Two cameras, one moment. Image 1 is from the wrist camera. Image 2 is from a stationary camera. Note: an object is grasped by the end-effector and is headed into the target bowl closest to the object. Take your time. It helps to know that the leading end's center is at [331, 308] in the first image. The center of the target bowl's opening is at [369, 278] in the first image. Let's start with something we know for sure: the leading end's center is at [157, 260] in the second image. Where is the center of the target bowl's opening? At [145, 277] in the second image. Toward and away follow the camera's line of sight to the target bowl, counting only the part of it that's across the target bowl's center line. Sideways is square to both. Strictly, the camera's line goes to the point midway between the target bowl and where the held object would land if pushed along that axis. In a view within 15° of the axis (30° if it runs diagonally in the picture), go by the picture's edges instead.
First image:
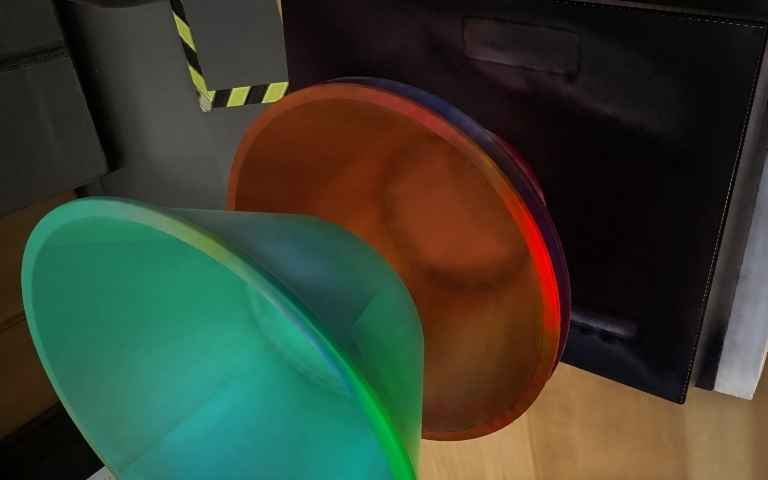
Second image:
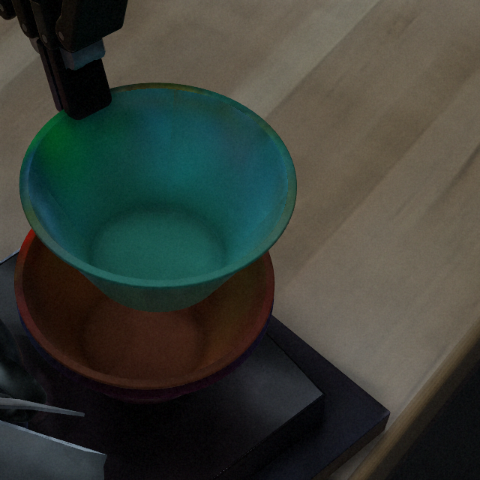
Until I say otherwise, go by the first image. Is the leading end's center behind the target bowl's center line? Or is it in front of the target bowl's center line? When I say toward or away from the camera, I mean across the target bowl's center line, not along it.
behind
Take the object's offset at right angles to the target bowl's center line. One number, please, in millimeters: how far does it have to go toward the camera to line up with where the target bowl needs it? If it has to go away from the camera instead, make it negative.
+5.4 mm
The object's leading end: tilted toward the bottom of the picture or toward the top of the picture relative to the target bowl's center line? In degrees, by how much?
up, 3°
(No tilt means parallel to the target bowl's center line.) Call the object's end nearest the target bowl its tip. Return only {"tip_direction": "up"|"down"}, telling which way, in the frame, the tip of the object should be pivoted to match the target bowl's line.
{"tip_direction": "down"}
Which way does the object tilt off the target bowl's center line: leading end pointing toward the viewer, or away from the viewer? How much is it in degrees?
away, 1°
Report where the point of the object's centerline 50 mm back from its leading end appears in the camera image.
[216, 418]
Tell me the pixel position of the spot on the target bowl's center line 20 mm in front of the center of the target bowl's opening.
[329, 311]
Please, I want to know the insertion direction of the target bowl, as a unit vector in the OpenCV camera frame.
[0.55, -0.42, 0.72]
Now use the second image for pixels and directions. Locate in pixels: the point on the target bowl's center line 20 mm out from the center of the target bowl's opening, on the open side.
[145, 251]
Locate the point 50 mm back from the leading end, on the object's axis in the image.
[158, 187]
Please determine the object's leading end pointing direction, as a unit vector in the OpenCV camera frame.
[-0.05, 0.65, 0.76]
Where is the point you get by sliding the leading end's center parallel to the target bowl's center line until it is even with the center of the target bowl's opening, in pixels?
[156, 278]
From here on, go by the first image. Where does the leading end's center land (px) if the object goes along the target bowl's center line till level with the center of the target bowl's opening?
[359, 285]
